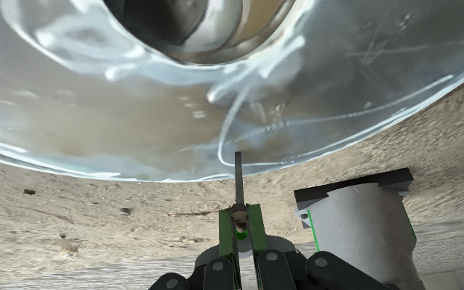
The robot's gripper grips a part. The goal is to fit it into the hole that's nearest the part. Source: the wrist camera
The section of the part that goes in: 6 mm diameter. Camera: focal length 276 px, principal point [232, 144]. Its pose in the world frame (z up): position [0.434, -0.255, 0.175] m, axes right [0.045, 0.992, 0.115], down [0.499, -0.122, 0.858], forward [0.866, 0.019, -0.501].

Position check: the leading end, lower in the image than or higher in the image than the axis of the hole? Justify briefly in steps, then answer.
Leading end at [241, 228], hole at [241, 233]
Gap along the axis ≈ 24.0 mm
Pushed straight in, it lands at [241, 236]
Its miss has a component of 3.4 px down in the image
Scale that way ≈ 1.47 px/mm
Offset = 3.4 / 1.47 = 2.3 mm
=> lower
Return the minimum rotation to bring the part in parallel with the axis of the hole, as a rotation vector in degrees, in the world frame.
[0, 8, -1]
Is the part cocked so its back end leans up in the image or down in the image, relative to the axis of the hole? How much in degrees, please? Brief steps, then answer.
Leading end at [241, 228]
20 mm back along its center line: [239, 214]
If it were straight, that would be at [240, 219]
The difference has a component of 5.0 px up in the image
At about 1.77 px/mm, that's 5.0 / 1.77 = 2.8 mm
Its back end leans asin(2.8 / 20) = 8° that way, so its leading end points down in the image
=> up, 8 degrees
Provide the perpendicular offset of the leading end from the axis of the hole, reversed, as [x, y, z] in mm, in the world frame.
[0.0, -0.2, -2.3]
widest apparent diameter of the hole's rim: 13 px
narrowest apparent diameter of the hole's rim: 12 px
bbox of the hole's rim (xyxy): [235, 226, 247, 239]
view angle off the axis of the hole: 12 degrees
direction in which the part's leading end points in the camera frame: [0.07, 0.62, 0.78]
